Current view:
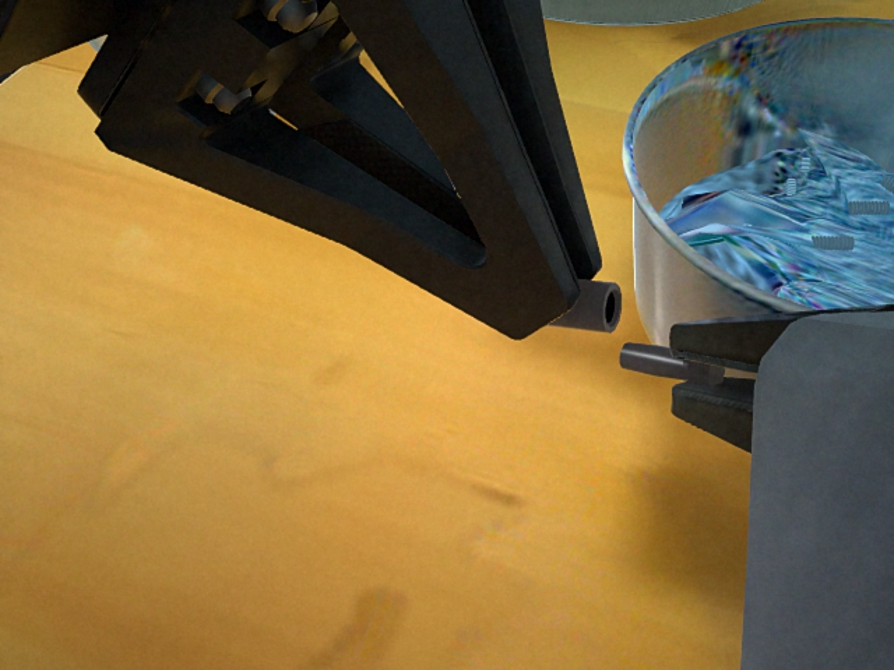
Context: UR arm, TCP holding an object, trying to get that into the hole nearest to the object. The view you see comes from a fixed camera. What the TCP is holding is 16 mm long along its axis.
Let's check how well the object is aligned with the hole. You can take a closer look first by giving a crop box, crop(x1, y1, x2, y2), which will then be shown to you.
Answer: crop(570, 240, 780, 450)
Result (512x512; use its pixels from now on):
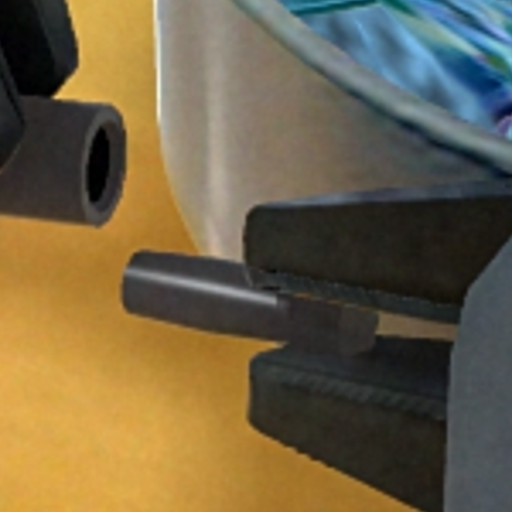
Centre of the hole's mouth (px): (103, 165)
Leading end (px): (136, 282)
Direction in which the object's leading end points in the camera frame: [-0.79, -0.14, 0.60]
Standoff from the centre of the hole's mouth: 3 mm
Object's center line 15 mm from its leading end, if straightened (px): (353, 316)
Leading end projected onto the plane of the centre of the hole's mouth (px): (93, 276)
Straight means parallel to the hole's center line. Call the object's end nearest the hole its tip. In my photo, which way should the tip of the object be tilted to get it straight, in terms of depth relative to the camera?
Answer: Toward the camera
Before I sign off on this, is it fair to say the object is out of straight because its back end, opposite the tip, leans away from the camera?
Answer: No
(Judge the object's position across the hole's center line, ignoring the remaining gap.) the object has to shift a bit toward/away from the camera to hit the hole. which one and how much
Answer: toward, 1 mm
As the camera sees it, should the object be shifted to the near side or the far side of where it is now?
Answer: the near side
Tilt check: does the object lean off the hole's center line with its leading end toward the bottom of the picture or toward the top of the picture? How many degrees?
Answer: Up, 1°
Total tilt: 6°
